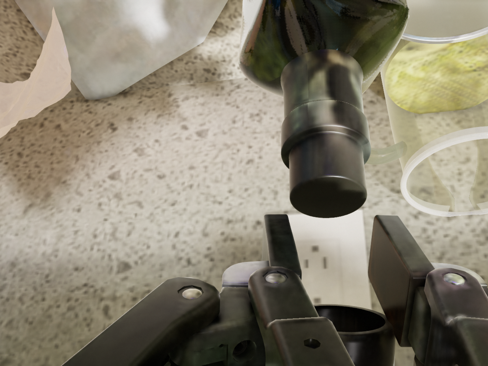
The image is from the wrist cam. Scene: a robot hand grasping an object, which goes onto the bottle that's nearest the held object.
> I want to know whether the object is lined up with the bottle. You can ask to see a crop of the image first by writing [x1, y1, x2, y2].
[180, 66, 480, 366]
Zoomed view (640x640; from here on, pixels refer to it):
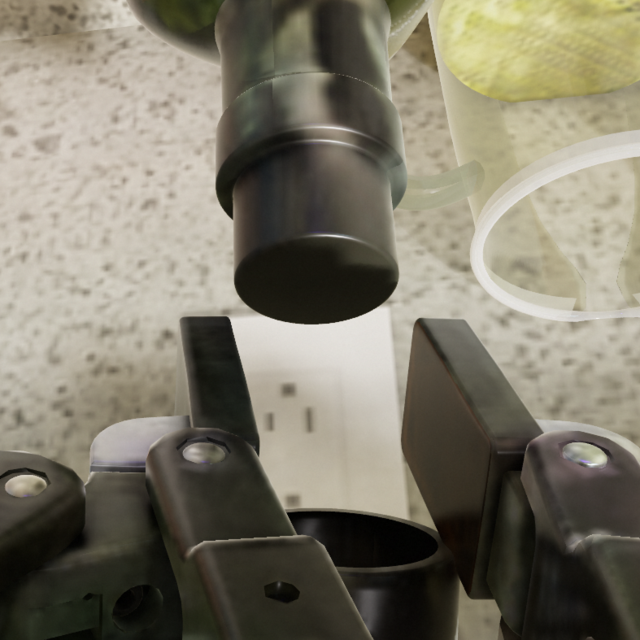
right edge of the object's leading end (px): (459, 544)
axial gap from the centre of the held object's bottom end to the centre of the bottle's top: 41.3 mm
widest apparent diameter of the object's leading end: 238 px
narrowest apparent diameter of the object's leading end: 66 px
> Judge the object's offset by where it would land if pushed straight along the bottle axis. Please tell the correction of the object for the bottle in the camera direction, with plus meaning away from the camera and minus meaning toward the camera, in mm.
+3.7 mm
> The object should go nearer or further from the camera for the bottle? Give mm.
Further, 3.7 mm.
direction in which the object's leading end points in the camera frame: [0.02, -1.00, -0.05]
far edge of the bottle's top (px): (318, 326)
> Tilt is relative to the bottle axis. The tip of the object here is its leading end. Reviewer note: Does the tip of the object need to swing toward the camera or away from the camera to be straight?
The tip needs to swing 38° away from the camera.
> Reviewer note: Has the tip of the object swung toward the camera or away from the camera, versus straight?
The tip has swung 38° toward the camera.
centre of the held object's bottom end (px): (338, 537)
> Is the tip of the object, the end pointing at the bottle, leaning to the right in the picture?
Yes
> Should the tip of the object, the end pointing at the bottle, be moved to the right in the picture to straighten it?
No
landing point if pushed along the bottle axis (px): (322, 269)
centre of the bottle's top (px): (315, 283)
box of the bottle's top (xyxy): [233, 235, 399, 326]
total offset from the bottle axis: 3.9 mm
